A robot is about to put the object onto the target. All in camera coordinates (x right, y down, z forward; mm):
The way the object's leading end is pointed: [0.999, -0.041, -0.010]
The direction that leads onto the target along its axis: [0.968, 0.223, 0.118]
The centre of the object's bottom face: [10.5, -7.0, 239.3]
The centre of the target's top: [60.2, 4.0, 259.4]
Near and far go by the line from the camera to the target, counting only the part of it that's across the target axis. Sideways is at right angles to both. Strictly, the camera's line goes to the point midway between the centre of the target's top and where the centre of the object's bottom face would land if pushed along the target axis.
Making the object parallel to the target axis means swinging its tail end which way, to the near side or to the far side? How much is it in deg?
7 deg to the near side

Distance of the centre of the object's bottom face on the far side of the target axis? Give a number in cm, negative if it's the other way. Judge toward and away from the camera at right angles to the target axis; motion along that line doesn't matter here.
-1.39

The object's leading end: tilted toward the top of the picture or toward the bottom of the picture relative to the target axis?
up
